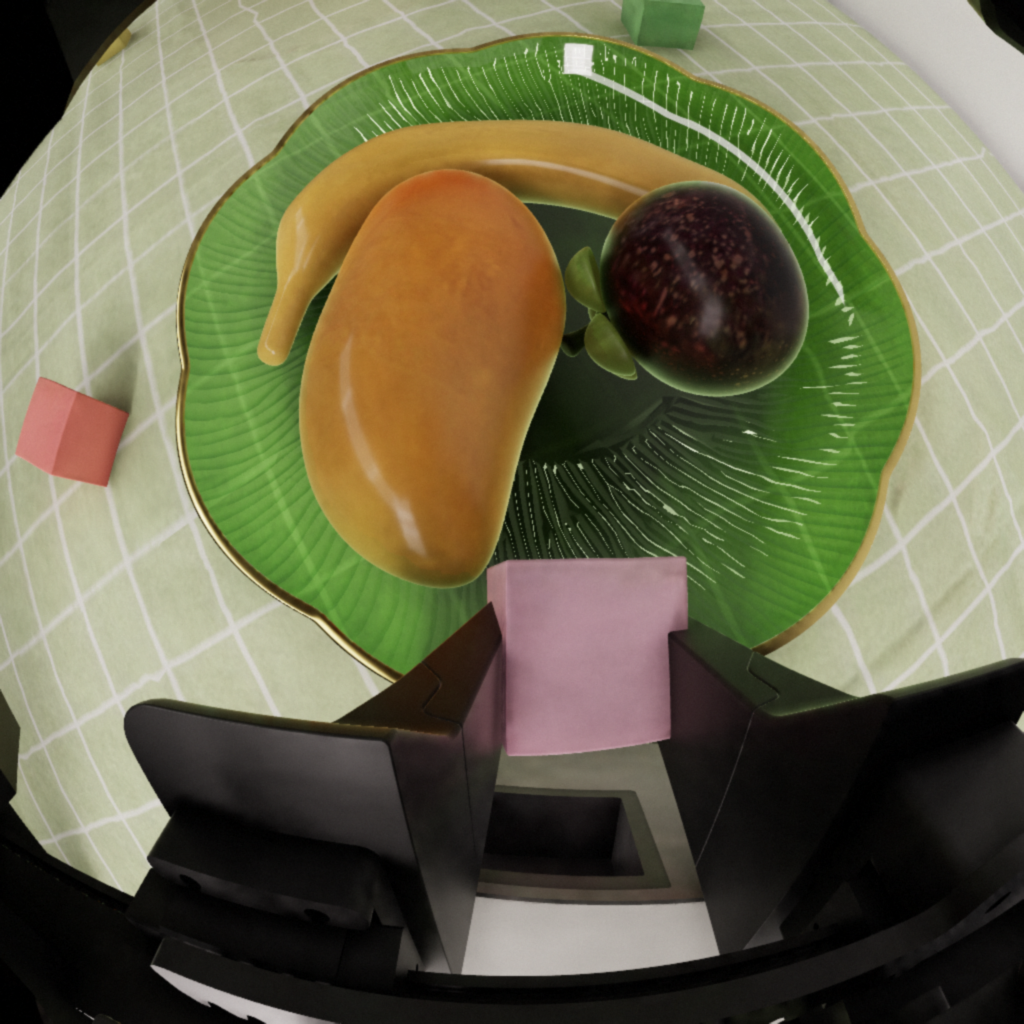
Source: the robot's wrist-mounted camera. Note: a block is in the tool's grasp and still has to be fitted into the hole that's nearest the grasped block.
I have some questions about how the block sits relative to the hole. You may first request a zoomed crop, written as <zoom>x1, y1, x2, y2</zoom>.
<zoom>340, 400, 880, 940</zoom>
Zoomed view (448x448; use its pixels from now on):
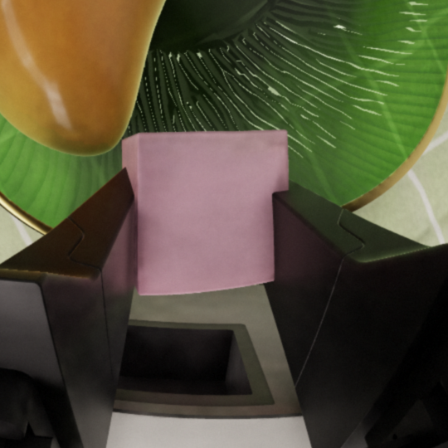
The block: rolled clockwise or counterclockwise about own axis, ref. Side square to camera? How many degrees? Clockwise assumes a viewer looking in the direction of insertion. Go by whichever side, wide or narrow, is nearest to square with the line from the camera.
counterclockwise, 14°
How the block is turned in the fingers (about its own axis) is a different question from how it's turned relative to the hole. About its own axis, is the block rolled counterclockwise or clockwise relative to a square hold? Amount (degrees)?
counterclockwise, 8°
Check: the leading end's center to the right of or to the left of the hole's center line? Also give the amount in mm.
right, 3 mm
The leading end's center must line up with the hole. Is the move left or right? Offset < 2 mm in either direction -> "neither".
left
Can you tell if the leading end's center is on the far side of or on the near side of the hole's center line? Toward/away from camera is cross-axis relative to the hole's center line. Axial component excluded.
far side
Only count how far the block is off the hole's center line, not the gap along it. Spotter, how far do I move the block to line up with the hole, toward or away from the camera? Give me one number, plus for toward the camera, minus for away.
+2 mm
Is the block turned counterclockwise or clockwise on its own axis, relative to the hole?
counterclockwise
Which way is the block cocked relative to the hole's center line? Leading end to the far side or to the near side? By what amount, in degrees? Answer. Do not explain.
near side, 2°
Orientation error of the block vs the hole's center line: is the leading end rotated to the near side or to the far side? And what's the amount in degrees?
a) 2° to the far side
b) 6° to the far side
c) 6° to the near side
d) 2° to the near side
d
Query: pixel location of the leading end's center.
(196, 271)
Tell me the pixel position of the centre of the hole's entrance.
(175, 356)
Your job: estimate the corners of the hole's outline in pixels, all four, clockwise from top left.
(116, 322), (233, 330), (253, 395), (96, 385)
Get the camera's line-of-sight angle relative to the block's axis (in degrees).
74°
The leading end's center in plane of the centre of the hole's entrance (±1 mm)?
no
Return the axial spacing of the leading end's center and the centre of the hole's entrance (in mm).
24 mm
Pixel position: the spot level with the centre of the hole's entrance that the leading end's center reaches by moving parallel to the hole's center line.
(187, 352)
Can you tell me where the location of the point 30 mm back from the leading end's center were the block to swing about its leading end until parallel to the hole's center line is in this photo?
(207, 151)
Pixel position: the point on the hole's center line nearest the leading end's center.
(184, 273)
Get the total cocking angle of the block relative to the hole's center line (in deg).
6°
